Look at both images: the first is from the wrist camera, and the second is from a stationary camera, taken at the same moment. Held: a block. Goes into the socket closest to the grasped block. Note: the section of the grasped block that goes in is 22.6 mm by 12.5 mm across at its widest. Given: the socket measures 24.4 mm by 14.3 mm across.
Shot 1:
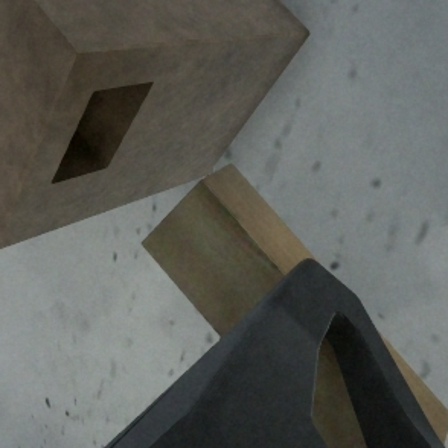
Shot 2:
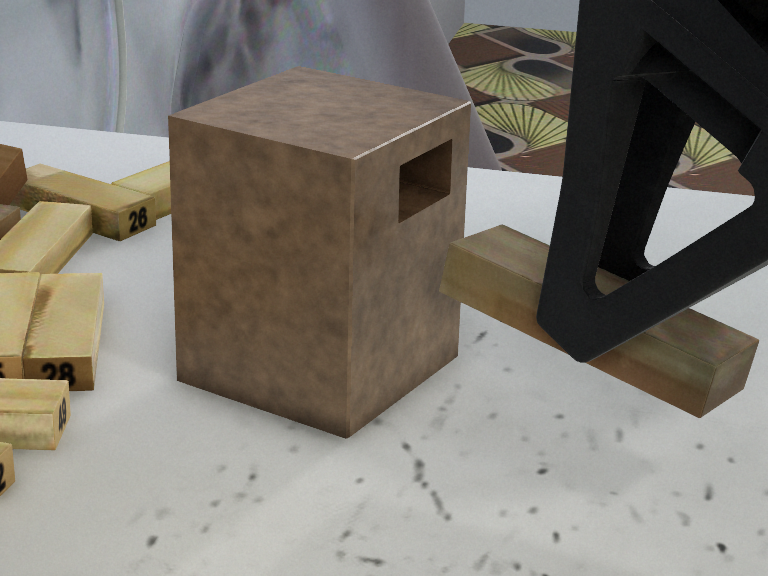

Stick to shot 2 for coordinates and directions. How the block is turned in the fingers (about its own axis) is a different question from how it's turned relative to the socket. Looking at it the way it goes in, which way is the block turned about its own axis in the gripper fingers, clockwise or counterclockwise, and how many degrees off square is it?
6° counterclockwise

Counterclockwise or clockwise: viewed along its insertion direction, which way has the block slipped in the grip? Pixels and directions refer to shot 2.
It has slipped counterclockwise in the grip.

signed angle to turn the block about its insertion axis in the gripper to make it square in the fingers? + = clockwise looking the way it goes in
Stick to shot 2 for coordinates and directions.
+6°

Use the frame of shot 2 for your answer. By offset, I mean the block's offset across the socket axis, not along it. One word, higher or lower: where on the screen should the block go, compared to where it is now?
higher

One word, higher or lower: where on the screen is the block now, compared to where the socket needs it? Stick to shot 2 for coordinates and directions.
lower

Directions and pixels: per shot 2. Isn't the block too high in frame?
No

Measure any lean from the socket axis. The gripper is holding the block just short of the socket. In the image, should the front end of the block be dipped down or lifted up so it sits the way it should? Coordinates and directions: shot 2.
down

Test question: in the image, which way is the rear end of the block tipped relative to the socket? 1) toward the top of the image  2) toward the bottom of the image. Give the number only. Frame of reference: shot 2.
2

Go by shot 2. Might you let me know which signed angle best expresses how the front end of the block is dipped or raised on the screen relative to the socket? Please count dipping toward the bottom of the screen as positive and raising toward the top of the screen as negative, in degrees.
-9°

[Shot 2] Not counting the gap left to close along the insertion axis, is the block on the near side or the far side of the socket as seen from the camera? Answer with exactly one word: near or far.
near

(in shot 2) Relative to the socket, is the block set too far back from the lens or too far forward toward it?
Too far forward toward the lens, 0.7 mm.

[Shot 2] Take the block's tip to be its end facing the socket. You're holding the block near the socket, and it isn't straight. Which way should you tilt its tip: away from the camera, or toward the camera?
toward

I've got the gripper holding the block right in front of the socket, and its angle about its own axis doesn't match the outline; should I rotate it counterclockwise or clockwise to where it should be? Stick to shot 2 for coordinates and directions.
Rotate it 5° counterclockwise.

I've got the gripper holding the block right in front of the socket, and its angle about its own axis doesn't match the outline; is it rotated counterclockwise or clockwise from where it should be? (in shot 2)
It's rotated 5° clockwise from where it should be.
